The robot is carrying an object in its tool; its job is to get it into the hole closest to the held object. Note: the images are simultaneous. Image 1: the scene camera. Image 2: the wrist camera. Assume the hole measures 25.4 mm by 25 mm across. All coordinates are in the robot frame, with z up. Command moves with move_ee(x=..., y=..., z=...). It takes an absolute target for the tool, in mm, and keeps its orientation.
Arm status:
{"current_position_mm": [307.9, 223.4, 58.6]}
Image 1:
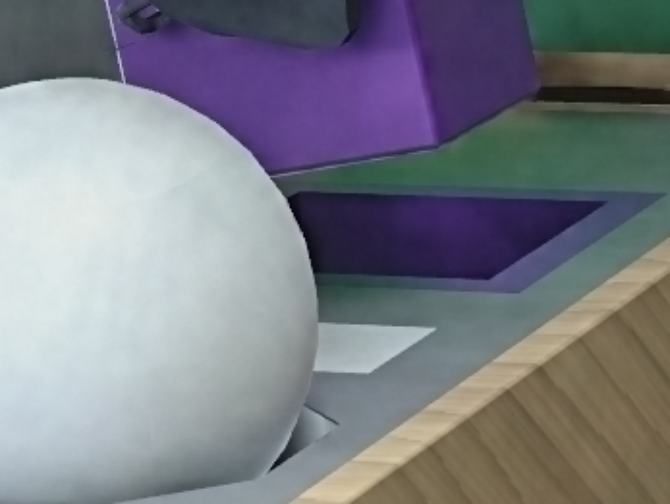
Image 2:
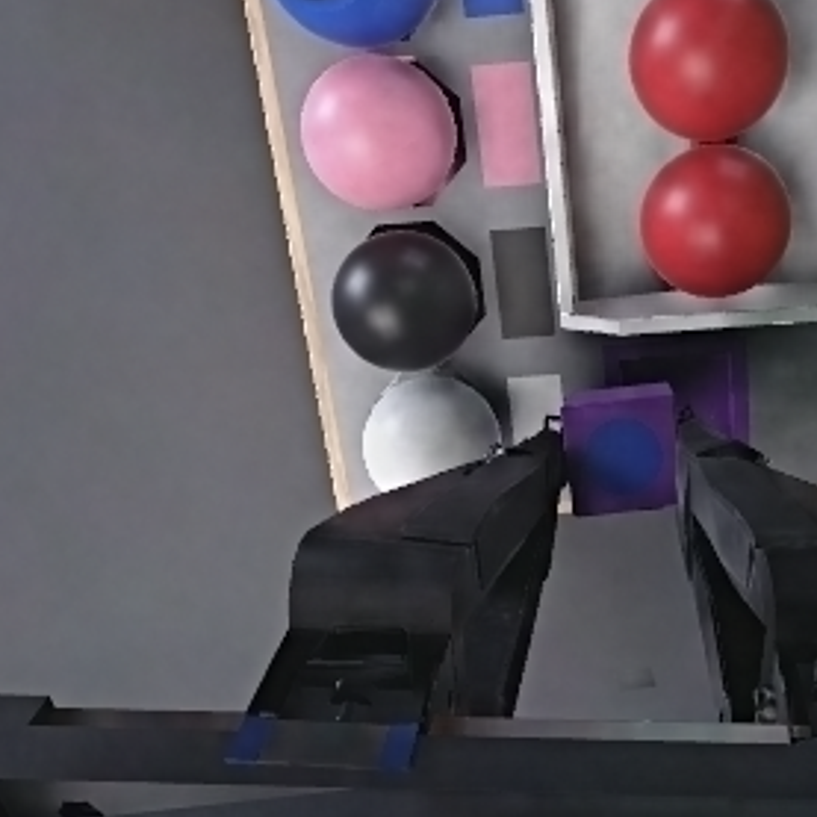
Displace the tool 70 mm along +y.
move_ee(x=307.9, y=293.4, z=58.6)
